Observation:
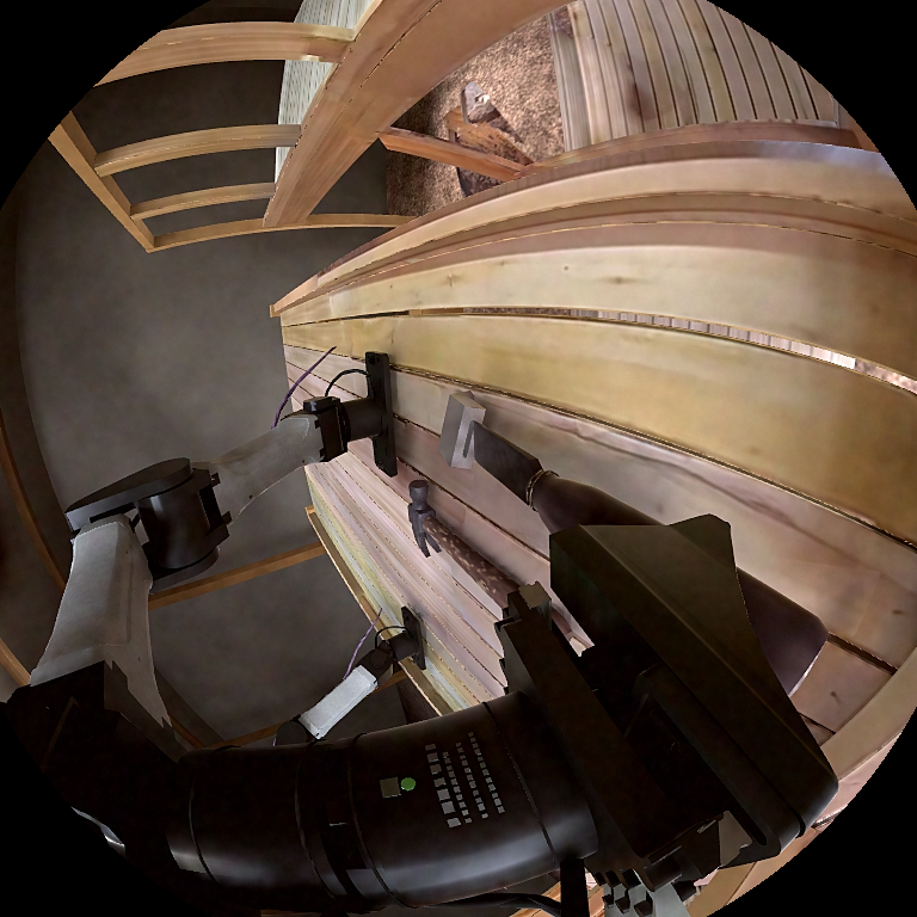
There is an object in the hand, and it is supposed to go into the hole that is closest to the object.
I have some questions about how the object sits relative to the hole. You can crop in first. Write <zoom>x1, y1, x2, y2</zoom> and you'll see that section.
<zoom>400, 400, 560, 560</zoom>
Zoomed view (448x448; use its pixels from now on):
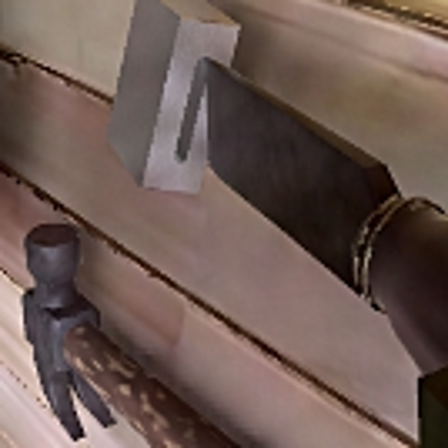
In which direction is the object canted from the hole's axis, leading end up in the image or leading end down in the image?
Down
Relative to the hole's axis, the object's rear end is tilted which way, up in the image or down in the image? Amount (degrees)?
Up, 4°
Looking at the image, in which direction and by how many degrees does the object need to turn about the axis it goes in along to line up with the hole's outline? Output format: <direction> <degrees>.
clockwise 15
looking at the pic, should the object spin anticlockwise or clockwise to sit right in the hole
clockwise
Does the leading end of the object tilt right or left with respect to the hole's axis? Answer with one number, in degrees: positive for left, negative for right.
2
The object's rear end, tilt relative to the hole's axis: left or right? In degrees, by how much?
Right, 2°
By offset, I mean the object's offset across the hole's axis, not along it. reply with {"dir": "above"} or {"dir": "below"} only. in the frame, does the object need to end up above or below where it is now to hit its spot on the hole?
{"dir": "below"}
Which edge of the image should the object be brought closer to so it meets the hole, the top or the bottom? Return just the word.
bottom
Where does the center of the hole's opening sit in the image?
[191, 110]
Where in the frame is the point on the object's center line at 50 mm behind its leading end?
[272, 159]
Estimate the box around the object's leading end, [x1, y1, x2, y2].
[204, 56, 210, 166]
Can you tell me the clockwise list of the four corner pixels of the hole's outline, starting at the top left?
[197, 56], [211, 58], [185, 163], [172, 162]
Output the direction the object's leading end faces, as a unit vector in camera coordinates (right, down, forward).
[-0.33, -0.31, 0.89]
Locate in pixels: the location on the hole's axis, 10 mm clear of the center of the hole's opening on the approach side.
[201, 121]
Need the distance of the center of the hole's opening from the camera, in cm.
34.4 cm
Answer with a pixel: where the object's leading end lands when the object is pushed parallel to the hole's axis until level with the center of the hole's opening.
[191, 96]
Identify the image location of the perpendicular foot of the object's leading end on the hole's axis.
[207, 127]
